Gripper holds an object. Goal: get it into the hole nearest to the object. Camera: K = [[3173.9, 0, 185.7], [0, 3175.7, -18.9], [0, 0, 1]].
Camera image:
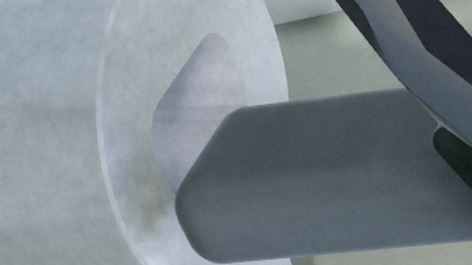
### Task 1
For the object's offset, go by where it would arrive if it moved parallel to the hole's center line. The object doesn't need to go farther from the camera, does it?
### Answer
Yes, it does.
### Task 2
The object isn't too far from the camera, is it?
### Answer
No, it isn't.
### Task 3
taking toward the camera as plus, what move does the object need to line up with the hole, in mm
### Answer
-13.9 mm
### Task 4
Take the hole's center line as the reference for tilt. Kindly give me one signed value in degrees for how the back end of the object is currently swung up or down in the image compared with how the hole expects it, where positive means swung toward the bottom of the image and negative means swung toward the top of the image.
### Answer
-4°
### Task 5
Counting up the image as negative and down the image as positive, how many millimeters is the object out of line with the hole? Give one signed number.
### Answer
+10.0 mm
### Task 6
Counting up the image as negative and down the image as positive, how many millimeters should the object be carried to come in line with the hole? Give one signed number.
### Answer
-10.0 mm
